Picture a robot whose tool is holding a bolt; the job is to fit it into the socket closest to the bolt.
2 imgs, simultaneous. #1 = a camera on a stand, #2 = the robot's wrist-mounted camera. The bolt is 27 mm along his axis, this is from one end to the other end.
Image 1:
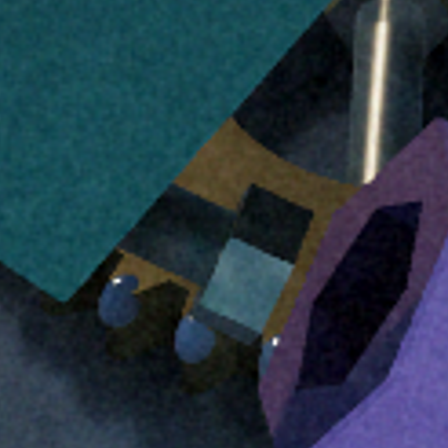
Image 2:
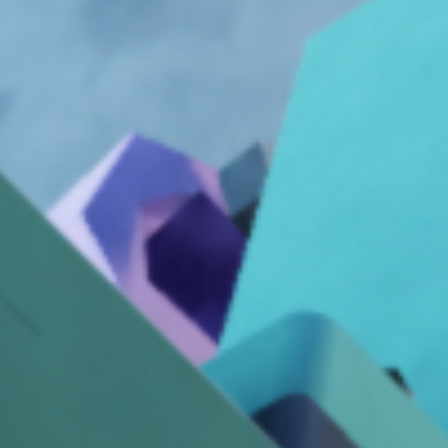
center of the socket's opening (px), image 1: (359, 295)
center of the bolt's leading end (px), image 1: (282, 279)
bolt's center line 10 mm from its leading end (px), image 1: (156, 221)
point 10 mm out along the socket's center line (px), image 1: (242, 234)
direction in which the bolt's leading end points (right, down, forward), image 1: [0.90, 0.42, 0.13]
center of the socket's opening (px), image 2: (208, 264)
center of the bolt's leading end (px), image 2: (255, 219)
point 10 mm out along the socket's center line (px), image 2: (279, 200)
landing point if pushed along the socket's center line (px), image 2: (221, 251)
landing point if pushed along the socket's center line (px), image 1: (340, 309)
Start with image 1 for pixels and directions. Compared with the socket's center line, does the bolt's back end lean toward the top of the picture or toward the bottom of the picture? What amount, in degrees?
3° down
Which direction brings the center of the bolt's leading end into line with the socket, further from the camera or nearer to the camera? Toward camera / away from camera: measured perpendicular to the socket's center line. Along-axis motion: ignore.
nearer
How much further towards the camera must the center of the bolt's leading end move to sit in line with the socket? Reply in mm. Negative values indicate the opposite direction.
2
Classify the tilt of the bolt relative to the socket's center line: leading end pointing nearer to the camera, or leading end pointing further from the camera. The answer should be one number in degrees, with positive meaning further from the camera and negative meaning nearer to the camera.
-15
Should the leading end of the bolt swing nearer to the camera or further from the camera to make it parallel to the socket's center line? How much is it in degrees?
15° further
